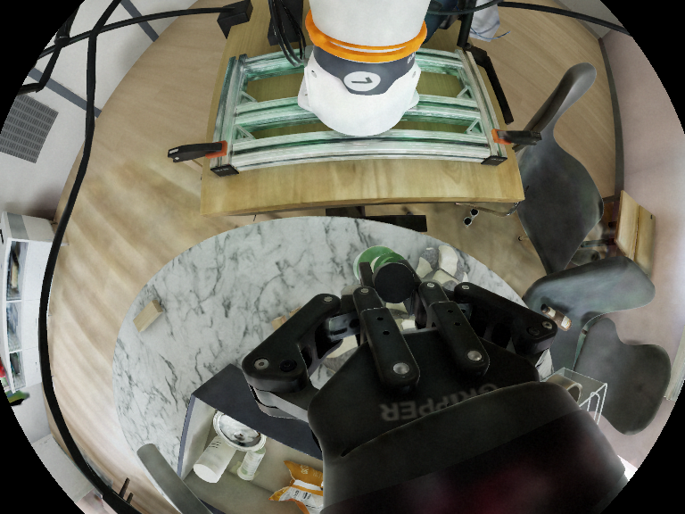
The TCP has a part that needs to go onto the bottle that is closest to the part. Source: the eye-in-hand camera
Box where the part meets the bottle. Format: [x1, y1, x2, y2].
[330, 230, 440, 340]
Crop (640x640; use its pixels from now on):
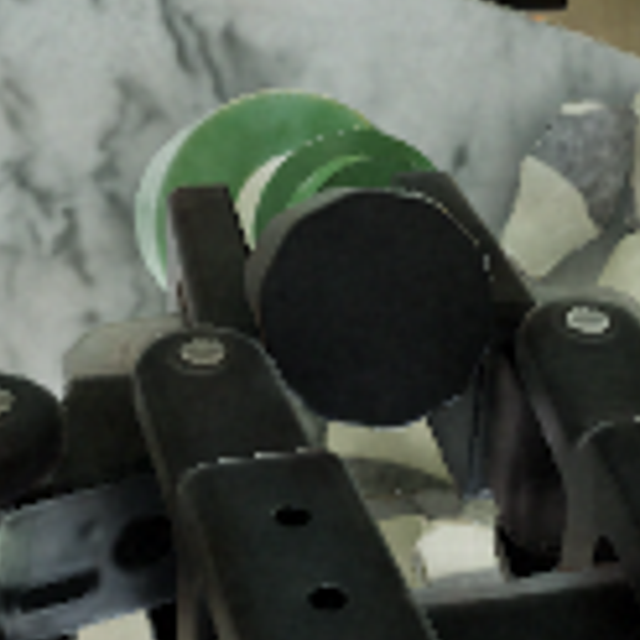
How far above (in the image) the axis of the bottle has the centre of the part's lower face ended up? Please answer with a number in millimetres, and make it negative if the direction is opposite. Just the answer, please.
-5.2
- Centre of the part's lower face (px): [348, 300]
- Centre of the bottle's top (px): [381, 239]
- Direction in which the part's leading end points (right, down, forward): [0.00, 0.02, 1.00]
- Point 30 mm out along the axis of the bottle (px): [440, 248]
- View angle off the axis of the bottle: 12 deg
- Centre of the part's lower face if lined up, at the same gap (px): [438, 247]
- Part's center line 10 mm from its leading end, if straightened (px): [367, 307]
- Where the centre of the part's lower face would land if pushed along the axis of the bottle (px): [305, 282]
